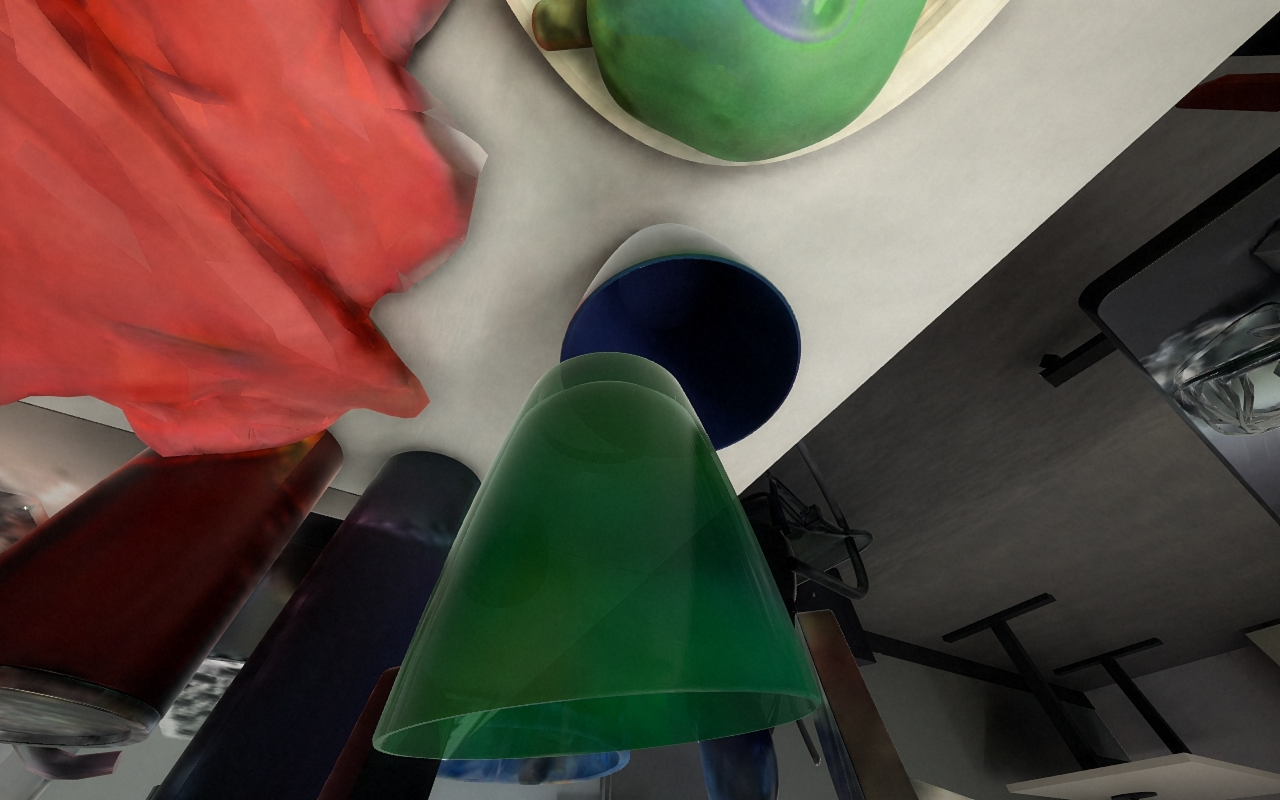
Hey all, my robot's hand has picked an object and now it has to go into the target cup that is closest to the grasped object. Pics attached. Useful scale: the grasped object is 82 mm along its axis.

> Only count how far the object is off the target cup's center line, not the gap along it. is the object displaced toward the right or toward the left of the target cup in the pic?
toward the left
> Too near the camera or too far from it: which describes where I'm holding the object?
Too far from it.
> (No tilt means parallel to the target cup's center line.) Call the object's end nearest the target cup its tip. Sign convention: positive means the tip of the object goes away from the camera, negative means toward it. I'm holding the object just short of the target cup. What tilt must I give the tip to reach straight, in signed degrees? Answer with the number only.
7
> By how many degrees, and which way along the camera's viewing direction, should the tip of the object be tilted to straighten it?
7° away from the camera
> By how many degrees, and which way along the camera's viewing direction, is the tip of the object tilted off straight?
7° toward the camera
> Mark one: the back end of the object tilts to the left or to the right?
right
